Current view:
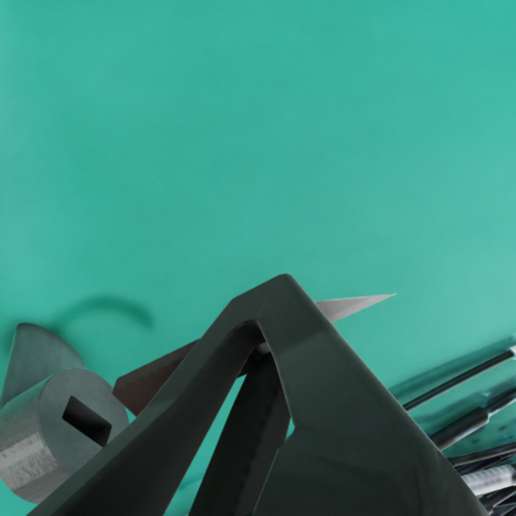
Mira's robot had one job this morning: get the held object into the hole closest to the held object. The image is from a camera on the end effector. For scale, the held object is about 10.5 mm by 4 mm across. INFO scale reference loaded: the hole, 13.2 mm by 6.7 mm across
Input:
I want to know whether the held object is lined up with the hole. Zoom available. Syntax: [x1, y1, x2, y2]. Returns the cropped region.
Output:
[10, 330, 170, 490]
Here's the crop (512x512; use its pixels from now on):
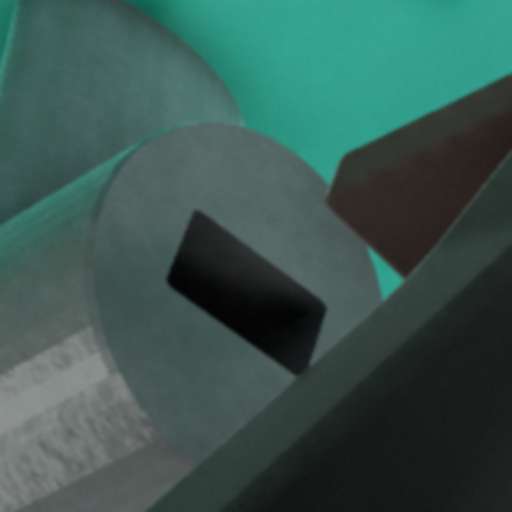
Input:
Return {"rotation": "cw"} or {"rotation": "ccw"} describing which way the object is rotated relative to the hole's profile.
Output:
{"rotation": "cw"}
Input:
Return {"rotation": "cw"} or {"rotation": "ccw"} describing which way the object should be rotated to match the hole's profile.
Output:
{"rotation": "ccw"}
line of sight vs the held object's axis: 52 degrees
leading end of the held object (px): (370, 228)
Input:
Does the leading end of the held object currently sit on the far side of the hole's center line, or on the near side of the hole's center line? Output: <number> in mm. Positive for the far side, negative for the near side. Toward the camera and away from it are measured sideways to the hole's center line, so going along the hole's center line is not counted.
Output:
0
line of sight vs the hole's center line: 45 degrees
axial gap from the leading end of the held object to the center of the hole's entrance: 13 mm
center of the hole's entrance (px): (249, 294)
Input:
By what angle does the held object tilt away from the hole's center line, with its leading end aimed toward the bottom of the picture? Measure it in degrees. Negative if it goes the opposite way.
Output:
-2
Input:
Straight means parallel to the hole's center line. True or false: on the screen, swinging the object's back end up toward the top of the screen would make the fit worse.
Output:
False
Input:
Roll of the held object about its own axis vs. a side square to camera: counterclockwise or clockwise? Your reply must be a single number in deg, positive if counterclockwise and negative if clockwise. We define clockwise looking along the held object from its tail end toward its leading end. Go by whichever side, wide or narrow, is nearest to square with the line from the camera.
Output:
35
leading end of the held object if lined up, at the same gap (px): (373, 228)
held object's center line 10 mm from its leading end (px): (481, 177)
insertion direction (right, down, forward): [-0.79, 0.47, 0.40]
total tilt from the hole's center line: 4 degrees
